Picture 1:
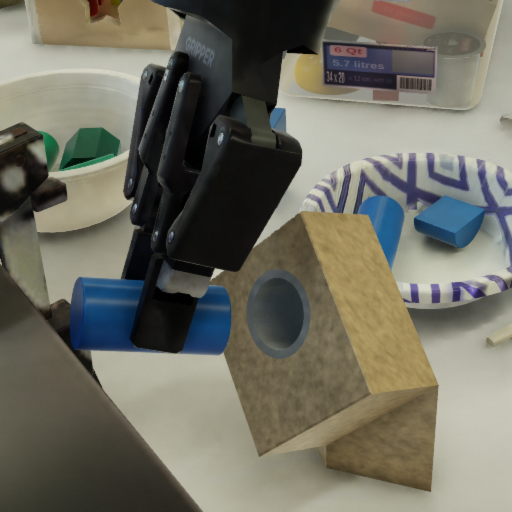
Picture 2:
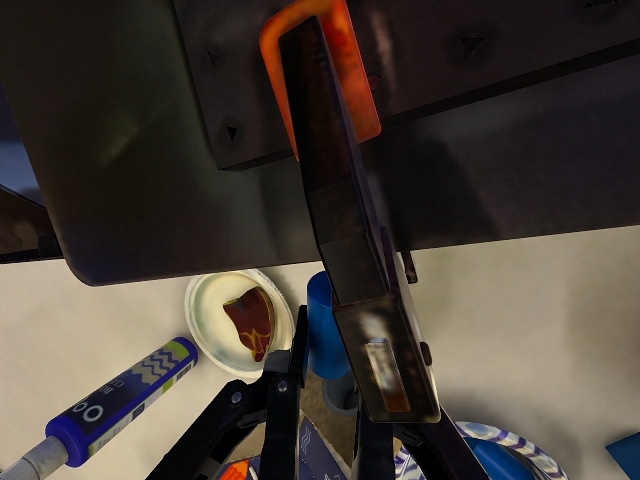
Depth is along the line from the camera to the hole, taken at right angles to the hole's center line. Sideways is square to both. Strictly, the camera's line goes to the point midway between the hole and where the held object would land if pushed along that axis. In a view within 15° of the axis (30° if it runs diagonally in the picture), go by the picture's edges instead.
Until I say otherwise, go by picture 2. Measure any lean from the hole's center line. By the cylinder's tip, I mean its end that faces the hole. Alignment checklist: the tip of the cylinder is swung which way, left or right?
left
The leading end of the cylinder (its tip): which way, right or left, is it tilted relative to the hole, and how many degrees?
Left, 22.2°
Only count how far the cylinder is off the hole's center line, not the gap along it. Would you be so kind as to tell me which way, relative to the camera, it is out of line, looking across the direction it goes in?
Away from the camera
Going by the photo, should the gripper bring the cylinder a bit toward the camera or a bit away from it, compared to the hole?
A bit toward the camera, 1.7 mm.
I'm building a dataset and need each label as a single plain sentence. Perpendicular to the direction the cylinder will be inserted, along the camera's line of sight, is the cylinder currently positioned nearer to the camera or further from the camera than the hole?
It is positioned further from the camera.
